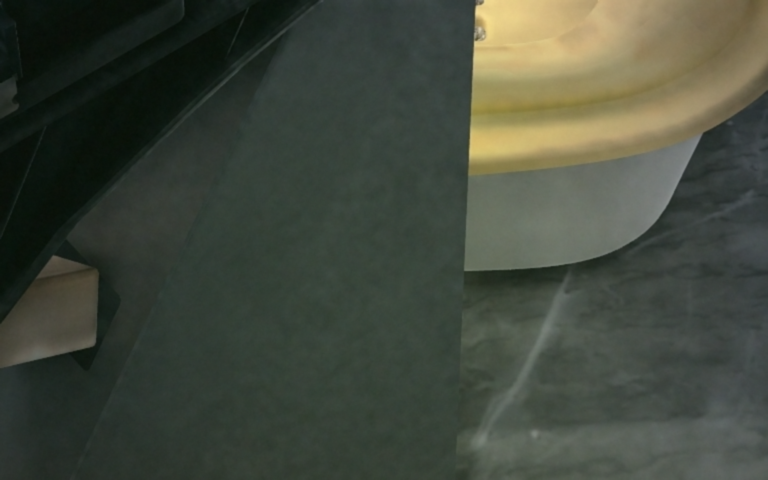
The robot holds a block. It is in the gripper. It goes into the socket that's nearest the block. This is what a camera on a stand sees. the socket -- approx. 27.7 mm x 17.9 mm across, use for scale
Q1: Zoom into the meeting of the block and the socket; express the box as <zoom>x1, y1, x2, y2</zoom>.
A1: <zoom>0, 170, 250, 420</zoom>
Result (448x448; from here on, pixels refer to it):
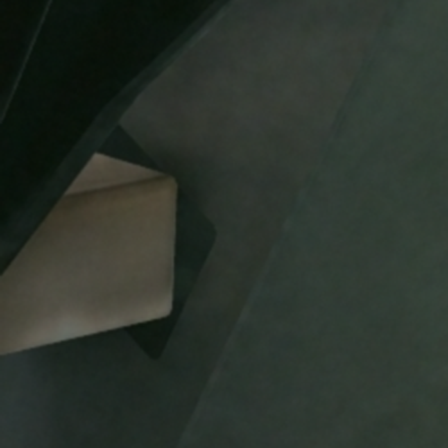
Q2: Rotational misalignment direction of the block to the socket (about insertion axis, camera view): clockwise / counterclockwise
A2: counterclockwise
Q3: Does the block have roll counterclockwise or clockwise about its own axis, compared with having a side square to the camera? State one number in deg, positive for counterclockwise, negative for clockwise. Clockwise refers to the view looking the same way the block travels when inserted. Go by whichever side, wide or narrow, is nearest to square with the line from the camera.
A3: -20
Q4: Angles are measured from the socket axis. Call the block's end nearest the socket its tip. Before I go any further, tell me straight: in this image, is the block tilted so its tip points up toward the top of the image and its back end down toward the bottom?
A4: Yes
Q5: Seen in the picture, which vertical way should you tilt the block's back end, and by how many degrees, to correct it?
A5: Up, 5°
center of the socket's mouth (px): (114, 219)
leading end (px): (97, 220)
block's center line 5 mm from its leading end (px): (61, 228)
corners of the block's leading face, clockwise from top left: (21, 126), (181, 175), (175, 317), (16, 264)
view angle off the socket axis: 49°
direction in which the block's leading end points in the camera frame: [0.64, -0.14, 0.76]
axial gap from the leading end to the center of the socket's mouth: 2.2 mm
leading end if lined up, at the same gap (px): (98, 220)
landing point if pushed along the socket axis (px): (112, 219)
